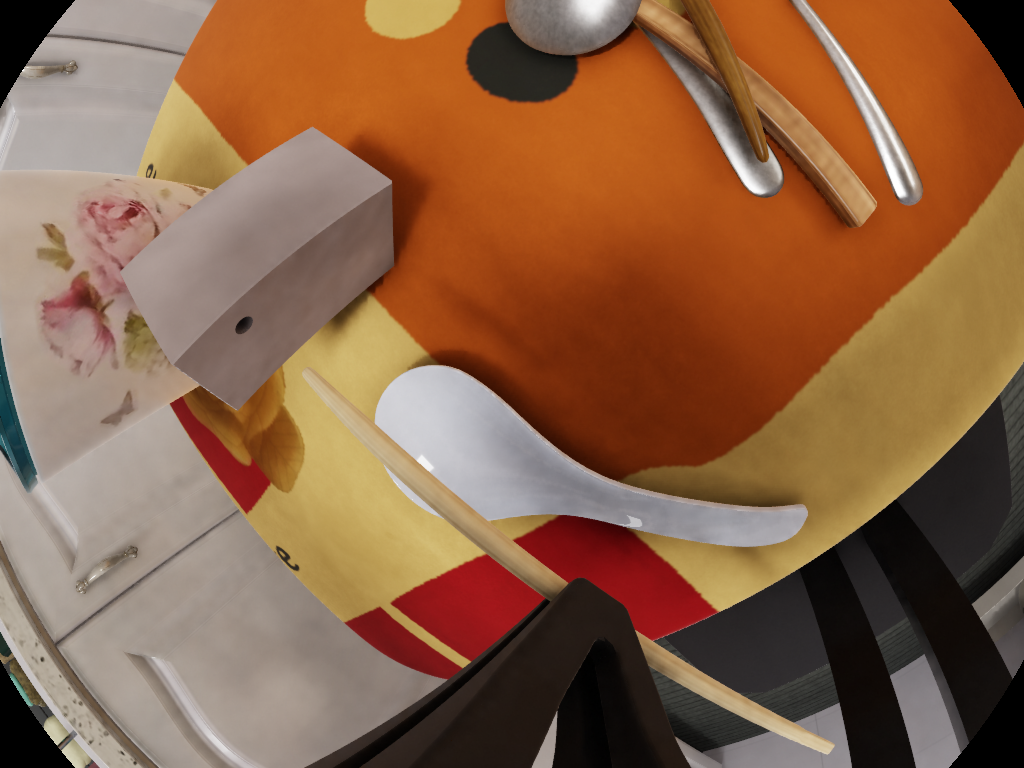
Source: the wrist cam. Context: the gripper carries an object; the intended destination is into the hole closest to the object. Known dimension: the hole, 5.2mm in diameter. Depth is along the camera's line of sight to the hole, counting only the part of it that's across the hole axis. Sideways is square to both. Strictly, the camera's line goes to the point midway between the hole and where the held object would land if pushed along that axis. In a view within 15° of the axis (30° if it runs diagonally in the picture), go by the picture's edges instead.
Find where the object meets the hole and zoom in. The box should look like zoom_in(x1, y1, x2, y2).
zoom_in(220, 230, 450, 460)
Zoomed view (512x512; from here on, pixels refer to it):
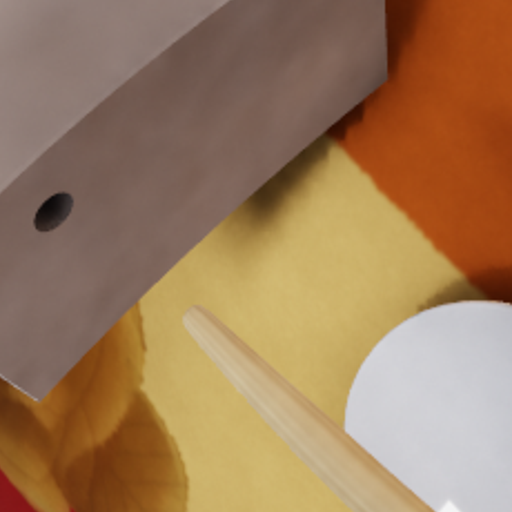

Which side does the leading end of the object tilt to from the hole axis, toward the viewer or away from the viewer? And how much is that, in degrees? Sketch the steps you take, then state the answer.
If it were straight, the object would be seen about 65° from end-on
It's seen about 65° from end-on
Its back end leans 65 - 65 = 0°
So: 0°

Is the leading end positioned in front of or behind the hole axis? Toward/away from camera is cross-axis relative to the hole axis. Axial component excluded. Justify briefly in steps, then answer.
Leading end at [190, 312], hole at [53, 212]
Gap along the axis ≈ 21.7 mm
Pushed straight in, it lands at [68, 177]
Its miss has a component of 14.3 px toward the viewer
Scale that way ≈ 5.41 px/mm
Offset = 14.3 / 5.41 = 2.6 mm
So: In front

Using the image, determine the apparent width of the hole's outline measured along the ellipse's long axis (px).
49 px

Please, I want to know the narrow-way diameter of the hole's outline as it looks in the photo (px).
28 px

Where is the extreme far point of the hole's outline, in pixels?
[62, 222]

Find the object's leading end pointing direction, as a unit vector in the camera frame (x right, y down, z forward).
[-0.76, -0.65, 0.04]

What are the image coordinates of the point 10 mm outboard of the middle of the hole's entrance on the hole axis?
[104, 271]

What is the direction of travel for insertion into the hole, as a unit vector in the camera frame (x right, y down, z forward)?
[-0.76, -0.65, 0.04]

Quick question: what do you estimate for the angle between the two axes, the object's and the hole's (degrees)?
0°
